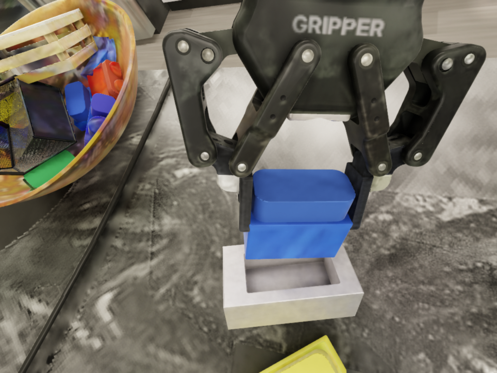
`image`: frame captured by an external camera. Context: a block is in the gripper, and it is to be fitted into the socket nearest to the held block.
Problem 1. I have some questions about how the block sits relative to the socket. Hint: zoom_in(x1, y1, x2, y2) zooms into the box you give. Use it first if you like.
zoom_in(180, 140, 390, 350)
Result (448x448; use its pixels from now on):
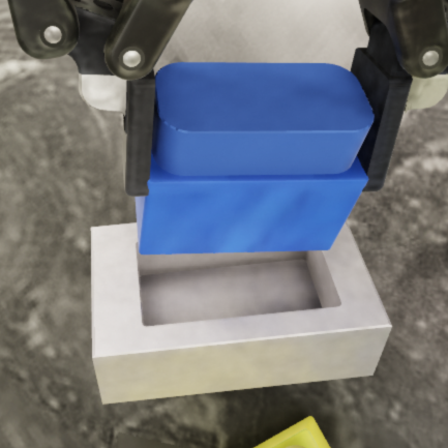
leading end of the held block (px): x=228, y=211
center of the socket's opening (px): x=232, y=271
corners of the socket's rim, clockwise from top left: x=135, y=241, x=312, y=224, x=342, y=306, x=142, y=326
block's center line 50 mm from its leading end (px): x=258, y=109
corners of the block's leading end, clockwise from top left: x=133, y=175, x=306, y=173, x=331, y=250, x=138, y=255
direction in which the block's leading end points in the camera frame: [-0.07, 0.70, 0.71]
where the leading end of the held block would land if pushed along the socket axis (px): x=226, y=245
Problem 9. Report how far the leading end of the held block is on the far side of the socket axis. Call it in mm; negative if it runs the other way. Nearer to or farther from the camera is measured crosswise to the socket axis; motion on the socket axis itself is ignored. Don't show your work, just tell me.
11
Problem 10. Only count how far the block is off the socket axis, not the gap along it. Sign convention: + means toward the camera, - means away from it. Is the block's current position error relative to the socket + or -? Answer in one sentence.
The error is -.
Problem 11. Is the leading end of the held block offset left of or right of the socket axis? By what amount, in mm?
left, 3 mm
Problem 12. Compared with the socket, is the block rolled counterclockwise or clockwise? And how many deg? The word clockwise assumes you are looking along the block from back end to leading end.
clockwise, 1°
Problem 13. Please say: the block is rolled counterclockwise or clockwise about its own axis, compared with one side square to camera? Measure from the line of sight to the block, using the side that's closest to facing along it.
counterclockwise
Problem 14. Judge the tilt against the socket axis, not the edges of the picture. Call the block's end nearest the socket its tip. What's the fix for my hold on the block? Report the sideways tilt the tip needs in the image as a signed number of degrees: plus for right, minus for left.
8°
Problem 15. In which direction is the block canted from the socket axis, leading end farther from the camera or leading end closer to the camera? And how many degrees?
farther, 5°
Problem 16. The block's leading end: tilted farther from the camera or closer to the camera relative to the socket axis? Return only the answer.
farther
